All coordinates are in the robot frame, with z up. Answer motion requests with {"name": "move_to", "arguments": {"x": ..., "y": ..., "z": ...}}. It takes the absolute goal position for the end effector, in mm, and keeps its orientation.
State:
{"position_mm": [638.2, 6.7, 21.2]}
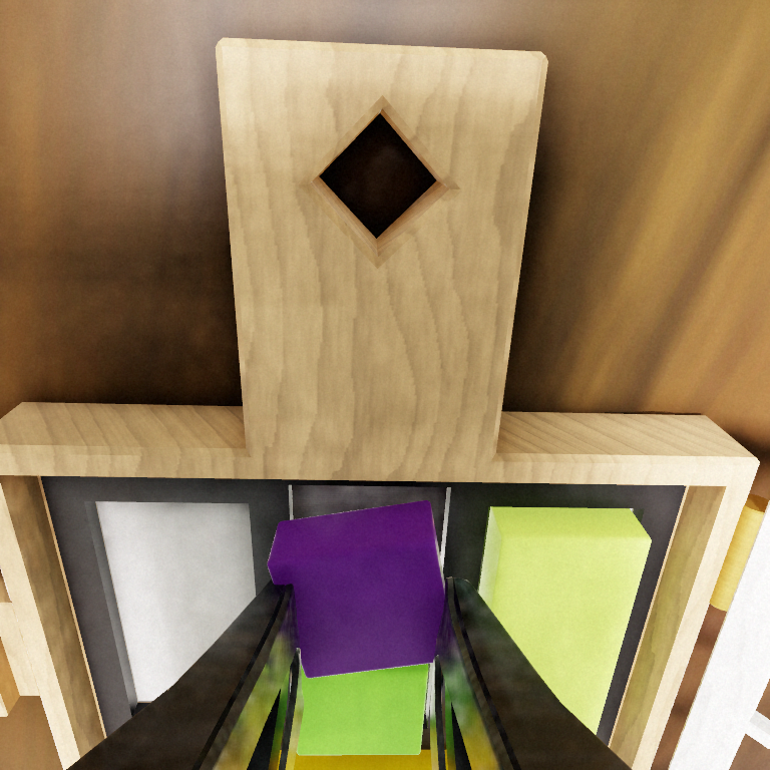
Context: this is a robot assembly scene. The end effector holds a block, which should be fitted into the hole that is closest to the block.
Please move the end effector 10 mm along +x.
{"name": "move_to", "arguments": {"x": 648.2, "y": 6.7, "z": 21.2}}
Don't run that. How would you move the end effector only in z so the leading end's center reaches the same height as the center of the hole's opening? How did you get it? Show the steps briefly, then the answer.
Now at [638.2, 6.7, 21.2]
Move by [0.0, 0.0, -4.8]
x: 638.2 + 0.0 = 638.2
y: 6.7 + 0.0 = 6.7
z: 21.2 - 4.8 = 16.4
Answer: {"name": "move_to", "arguments": {"x": 638.2, "y": 6.7, "z": 16.4}}
